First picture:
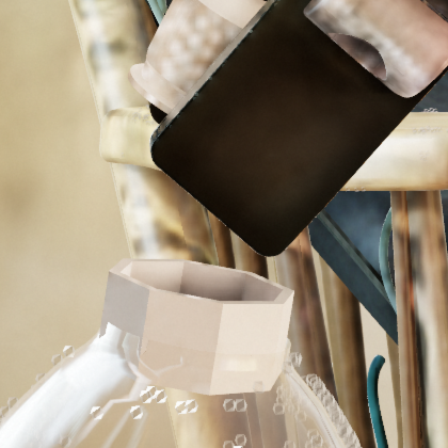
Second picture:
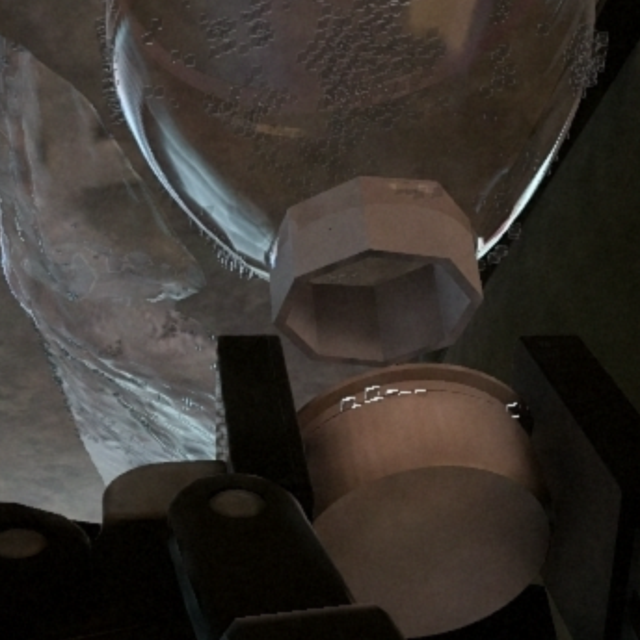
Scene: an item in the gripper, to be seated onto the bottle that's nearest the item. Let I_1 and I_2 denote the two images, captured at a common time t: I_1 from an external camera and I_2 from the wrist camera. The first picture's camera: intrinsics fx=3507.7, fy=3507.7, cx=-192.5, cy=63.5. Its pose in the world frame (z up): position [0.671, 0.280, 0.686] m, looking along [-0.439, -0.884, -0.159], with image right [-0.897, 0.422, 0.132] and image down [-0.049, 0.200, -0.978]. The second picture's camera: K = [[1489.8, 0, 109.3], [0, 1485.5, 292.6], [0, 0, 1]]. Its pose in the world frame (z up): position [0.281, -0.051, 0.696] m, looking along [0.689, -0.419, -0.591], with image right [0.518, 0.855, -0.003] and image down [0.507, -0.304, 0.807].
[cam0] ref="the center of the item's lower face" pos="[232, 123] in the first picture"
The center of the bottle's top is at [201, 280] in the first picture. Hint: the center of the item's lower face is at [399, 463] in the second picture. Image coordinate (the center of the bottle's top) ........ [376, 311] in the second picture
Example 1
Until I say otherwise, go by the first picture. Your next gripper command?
Swing the item's rear end 16 deg left and 3 deg to the far side, pivoting on its leading end. Shift the item 1 mm left. Then guide it straight on.
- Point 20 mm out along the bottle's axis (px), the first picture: [224, 131]
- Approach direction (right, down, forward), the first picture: [-0.13, 0.98, 0.16]
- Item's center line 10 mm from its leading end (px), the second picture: [419, 529]
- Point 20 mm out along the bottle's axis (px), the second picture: [395, 457]
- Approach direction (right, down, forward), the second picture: [0.00, -0.81, 0.59]
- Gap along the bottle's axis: 21 mm
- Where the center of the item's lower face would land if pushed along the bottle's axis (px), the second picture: [379, 307]
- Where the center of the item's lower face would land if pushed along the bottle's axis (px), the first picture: [208, 282]
